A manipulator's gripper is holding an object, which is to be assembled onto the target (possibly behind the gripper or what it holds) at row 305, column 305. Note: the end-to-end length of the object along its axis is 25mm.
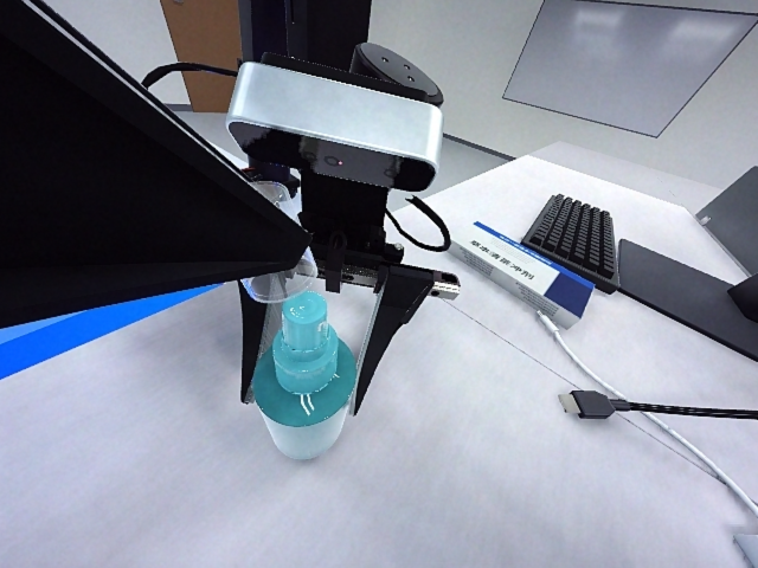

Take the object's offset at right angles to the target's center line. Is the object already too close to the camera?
No
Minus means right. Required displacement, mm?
-6 mm
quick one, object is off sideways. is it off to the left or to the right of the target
to the left
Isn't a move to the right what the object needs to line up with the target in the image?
Yes
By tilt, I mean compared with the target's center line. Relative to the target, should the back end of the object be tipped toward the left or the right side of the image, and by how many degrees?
Toward the right side, 14.0 degrees
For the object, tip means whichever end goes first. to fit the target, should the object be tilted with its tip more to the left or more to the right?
left
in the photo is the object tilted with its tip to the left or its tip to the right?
right
